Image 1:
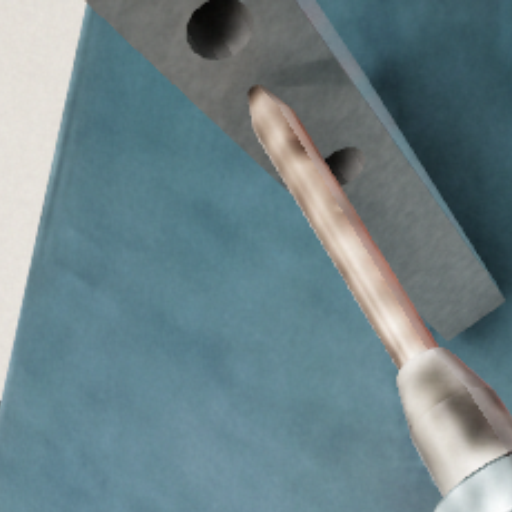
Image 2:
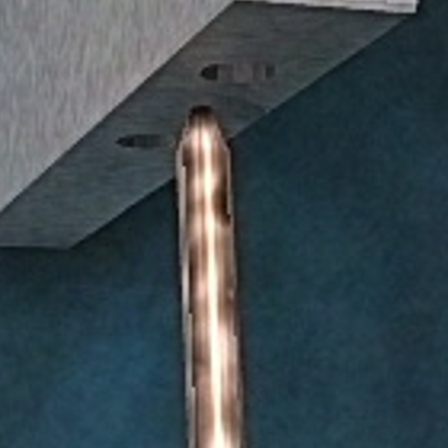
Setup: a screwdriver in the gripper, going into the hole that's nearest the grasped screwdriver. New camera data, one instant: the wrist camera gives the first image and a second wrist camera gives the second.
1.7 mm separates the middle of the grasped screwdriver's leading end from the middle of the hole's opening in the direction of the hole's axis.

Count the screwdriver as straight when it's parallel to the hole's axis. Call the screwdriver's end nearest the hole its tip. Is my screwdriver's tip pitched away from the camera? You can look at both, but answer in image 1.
Yes.
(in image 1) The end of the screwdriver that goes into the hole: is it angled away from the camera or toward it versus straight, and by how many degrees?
Away from the camera, 5.4°
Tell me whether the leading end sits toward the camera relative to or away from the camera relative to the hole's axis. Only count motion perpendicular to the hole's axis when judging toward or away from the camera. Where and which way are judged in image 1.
Away
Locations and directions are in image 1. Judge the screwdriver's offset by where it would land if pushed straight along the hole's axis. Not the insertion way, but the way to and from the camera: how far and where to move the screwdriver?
6.9 mm closer to the camera
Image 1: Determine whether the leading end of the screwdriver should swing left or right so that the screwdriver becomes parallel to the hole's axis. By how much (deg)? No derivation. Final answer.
0.6 degrees left
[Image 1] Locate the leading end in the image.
[257, 93]
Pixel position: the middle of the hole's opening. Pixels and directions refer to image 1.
[220, 29]
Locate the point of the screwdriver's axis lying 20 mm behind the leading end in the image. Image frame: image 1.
[353, 252]
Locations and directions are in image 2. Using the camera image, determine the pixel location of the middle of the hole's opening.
[238, 72]
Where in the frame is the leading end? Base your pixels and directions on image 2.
[201, 110]
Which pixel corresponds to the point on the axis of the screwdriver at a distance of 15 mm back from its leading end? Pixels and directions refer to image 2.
[209, 279]
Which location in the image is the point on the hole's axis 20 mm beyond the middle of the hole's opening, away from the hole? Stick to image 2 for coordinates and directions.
[243, 311]
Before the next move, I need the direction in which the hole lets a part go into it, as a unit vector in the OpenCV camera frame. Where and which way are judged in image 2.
[-0.02, -0.97, 0.25]
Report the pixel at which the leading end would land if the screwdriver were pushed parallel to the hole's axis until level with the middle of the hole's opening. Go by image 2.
[200, 91]
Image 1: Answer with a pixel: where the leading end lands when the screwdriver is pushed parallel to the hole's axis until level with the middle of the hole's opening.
[248, 79]
